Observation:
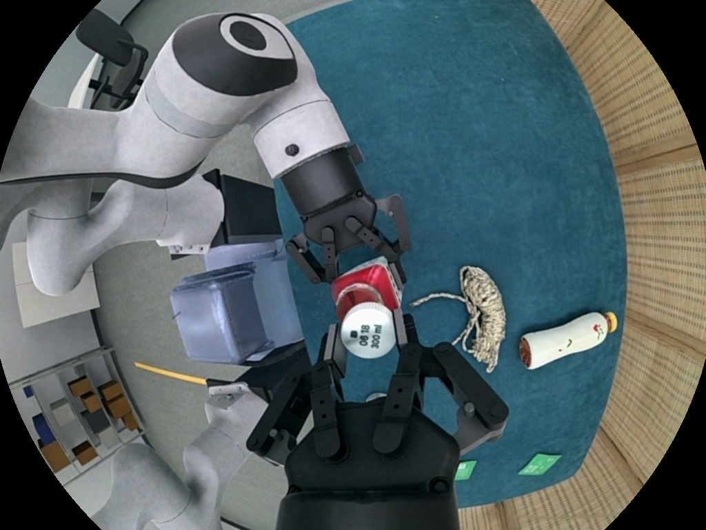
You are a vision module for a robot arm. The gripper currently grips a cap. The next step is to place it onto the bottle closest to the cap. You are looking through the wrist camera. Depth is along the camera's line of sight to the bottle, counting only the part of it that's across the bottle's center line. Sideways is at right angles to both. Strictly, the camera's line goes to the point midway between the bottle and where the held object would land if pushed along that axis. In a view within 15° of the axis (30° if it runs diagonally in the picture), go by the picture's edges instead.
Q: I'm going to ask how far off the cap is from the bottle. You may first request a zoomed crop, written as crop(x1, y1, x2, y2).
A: crop(290, 250, 440, 400)
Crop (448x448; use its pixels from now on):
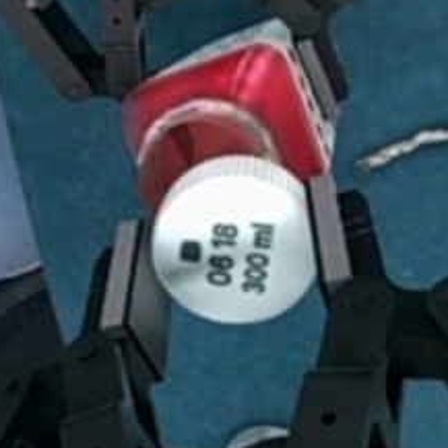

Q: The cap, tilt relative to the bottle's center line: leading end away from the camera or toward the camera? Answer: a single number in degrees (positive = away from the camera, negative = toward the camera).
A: -2

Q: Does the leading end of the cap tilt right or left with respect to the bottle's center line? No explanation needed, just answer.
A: Left

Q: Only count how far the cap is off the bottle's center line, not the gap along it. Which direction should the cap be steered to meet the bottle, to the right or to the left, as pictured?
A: It should be steered to the left.
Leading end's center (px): (239, 225)
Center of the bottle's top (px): (207, 169)
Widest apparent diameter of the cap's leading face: 151 px
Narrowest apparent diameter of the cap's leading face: 133 px
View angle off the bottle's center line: 20 degrees
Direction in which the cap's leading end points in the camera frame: [0.14, -0.21, 0.97]
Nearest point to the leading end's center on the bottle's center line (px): (185, 199)
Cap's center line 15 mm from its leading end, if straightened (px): (229, 246)
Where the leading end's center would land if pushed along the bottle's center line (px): (255, 190)
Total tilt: 7 degrees
